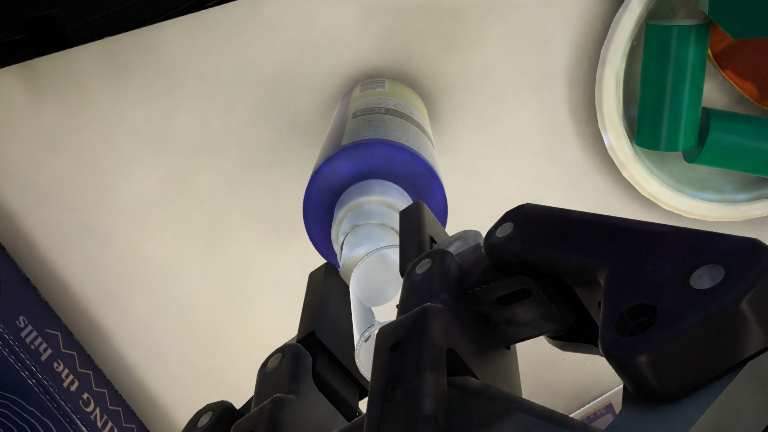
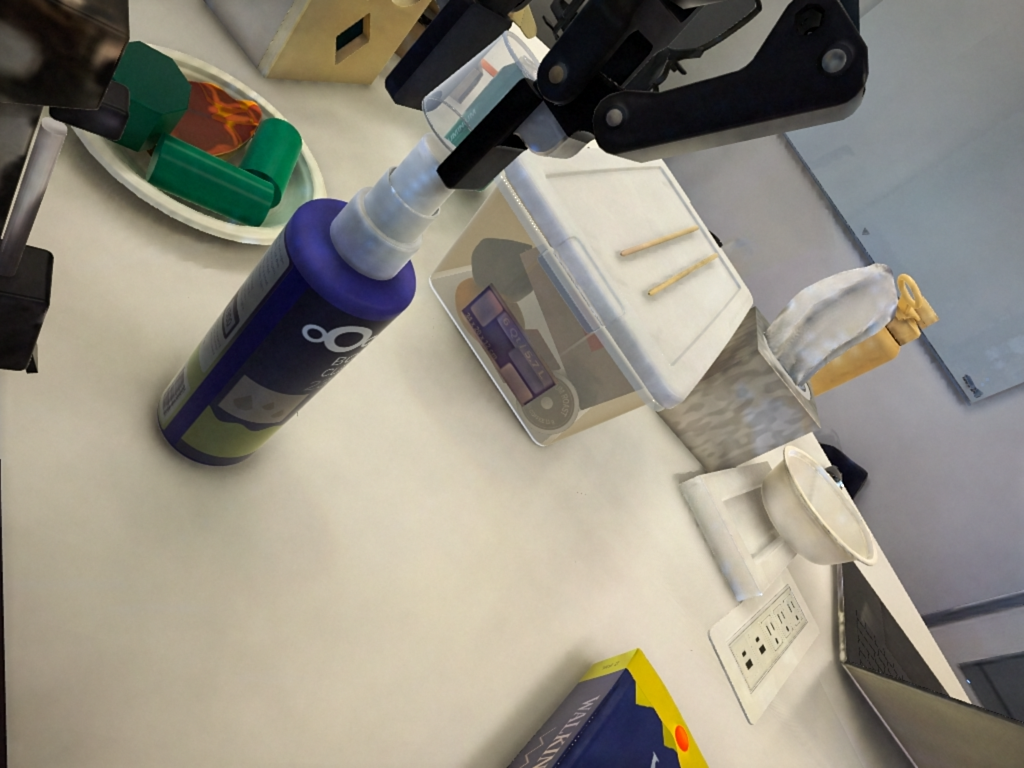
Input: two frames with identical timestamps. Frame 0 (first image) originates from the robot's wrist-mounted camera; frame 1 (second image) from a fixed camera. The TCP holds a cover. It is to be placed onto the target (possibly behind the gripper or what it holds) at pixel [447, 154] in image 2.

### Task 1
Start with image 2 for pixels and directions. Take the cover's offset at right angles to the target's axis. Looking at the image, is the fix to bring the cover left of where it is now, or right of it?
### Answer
The fix is to bring it right.
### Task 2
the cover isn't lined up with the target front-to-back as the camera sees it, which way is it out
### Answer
back, away from the camera
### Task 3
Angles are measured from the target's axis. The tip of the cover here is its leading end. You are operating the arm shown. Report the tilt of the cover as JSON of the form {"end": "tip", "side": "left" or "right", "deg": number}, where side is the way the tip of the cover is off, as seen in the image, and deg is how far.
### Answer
{"end": "tip", "side": "left", "deg": 4}
